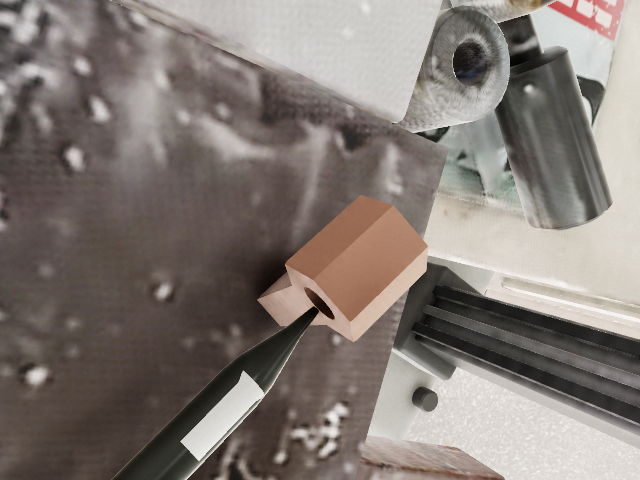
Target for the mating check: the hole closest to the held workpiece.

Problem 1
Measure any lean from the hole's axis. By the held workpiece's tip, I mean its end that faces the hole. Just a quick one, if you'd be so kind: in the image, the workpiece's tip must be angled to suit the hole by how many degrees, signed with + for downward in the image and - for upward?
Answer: +2°

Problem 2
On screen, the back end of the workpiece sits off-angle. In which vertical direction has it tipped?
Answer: Down

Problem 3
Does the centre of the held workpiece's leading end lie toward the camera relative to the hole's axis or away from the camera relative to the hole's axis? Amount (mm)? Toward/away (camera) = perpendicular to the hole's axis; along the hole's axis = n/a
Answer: 2 mm away

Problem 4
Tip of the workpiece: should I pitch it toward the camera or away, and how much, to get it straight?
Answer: Toward, 5°

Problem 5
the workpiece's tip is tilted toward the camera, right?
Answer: no

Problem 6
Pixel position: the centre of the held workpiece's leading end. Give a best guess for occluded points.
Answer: x=316, y=309

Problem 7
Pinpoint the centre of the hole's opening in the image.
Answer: x=319, y=303

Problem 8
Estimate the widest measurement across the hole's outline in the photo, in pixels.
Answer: 44

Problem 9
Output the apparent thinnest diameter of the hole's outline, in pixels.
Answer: 10

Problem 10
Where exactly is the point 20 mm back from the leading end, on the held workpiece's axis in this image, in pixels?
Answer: x=239, y=387

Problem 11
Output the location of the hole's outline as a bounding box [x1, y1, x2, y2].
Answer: [303, 287, 334, 319]

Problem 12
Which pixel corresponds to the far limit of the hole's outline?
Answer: x=315, y=306

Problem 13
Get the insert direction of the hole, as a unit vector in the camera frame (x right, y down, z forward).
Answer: [0.71, -0.64, 0.29]

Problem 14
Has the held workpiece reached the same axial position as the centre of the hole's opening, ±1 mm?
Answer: Yes

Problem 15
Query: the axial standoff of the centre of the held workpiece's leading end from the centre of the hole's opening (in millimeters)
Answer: 1

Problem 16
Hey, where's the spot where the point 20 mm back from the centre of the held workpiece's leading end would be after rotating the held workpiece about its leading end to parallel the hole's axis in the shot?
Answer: x=235, y=385

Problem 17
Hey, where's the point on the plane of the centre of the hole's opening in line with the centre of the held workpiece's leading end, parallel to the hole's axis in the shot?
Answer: x=318, y=306
